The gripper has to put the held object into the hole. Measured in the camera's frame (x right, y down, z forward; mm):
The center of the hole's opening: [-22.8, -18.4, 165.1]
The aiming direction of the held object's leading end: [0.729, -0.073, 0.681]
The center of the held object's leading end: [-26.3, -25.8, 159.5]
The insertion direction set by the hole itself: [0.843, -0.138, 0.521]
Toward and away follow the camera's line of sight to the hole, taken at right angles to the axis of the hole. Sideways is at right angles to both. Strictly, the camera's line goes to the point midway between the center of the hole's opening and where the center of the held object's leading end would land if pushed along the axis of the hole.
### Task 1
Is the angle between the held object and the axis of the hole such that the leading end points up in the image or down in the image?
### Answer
Down
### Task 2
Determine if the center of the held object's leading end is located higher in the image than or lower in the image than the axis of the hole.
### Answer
Higher
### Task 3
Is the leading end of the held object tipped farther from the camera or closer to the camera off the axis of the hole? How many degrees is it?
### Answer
11 deg farther
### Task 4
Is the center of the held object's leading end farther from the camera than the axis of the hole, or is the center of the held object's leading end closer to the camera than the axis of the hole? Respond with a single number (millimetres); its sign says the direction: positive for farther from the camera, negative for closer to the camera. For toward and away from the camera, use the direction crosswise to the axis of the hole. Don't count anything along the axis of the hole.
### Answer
-2.2
